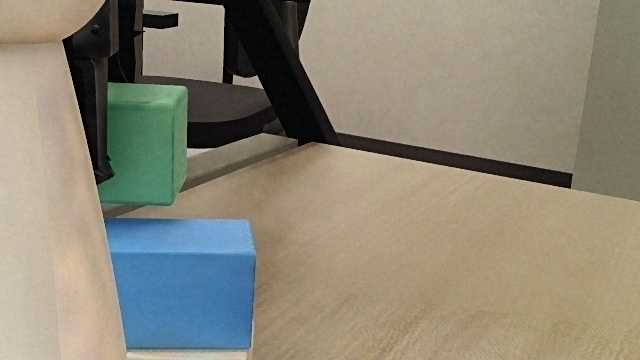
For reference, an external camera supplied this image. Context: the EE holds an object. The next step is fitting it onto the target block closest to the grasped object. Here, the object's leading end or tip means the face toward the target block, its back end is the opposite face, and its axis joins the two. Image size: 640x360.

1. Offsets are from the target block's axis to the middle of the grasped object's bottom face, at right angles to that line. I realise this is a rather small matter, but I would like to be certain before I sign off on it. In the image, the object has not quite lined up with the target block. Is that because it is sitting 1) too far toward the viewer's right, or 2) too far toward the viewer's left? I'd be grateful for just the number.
2
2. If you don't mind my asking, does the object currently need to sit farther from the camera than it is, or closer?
closer
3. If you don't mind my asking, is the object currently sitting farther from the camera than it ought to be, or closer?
farther
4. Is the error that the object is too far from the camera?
Yes
